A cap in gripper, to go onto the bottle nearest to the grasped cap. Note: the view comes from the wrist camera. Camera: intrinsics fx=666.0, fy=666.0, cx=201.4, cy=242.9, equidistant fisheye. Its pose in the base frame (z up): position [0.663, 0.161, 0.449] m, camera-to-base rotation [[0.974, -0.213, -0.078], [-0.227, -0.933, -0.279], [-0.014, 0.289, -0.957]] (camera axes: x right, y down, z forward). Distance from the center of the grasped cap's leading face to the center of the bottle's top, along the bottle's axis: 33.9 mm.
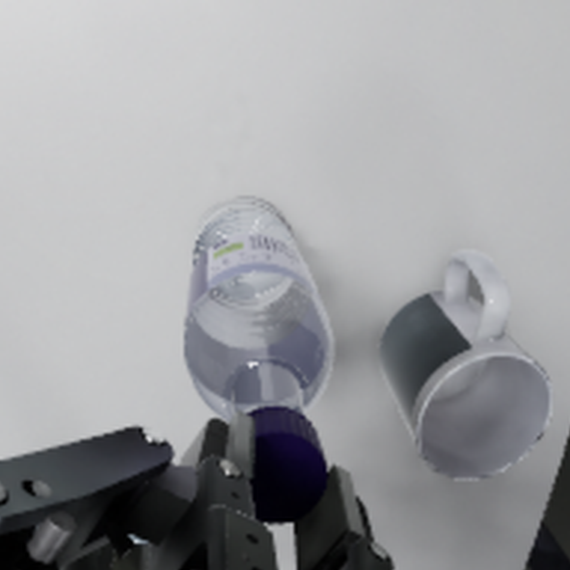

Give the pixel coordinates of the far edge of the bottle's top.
(271, 432)

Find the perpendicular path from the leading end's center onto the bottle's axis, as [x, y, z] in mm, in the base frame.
[0.3, -0.5, 0.0]

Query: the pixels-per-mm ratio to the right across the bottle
2.8

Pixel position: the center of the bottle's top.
(266, 396)

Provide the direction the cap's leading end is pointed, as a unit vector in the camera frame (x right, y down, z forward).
[0.05, -0.07, 1.00]

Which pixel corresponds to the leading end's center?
(272, 448)

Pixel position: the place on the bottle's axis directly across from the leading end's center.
(273, 449)

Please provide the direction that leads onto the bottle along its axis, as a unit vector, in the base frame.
[0.00, 0.00, -1.00]

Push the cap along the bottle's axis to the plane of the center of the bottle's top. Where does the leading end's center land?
(265, 395)

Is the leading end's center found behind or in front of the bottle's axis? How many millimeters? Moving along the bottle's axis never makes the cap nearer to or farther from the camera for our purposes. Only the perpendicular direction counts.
in front, 0.5 mm

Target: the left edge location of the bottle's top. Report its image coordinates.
(223, 402)

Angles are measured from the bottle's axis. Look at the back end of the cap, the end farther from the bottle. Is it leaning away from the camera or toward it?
Toward it

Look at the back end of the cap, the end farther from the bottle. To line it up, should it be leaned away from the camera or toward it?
Away
